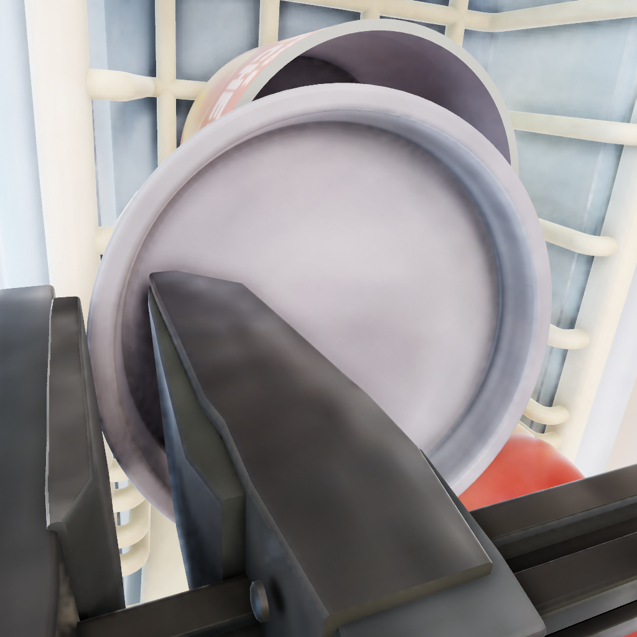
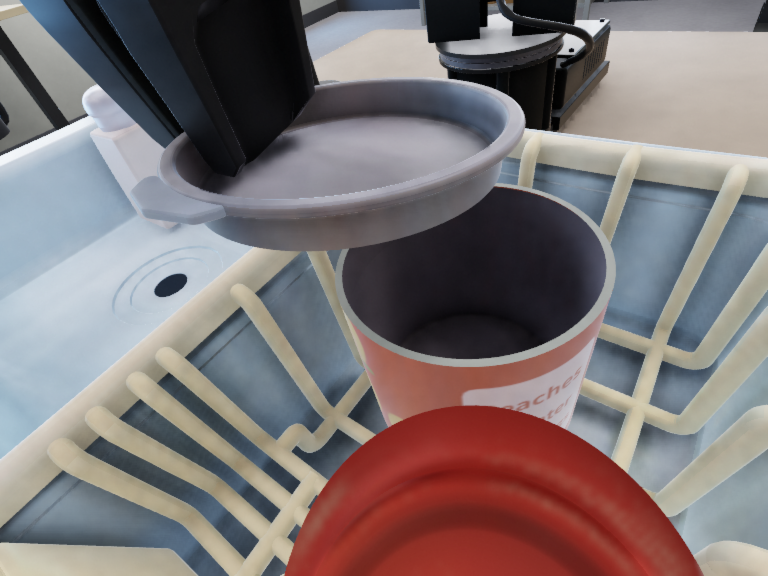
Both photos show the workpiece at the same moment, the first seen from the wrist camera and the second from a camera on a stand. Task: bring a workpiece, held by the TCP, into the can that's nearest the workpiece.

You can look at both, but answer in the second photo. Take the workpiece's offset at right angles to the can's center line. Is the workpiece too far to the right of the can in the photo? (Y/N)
N

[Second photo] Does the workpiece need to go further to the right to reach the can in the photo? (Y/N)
Y

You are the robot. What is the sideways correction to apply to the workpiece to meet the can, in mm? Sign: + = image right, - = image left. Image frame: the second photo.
+22.2 mm

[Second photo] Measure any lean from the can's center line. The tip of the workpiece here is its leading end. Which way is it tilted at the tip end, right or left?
left

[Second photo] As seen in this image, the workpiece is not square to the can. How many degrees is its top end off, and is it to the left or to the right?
4 degrees, to the right

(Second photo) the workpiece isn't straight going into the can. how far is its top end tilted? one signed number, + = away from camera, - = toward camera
+5°
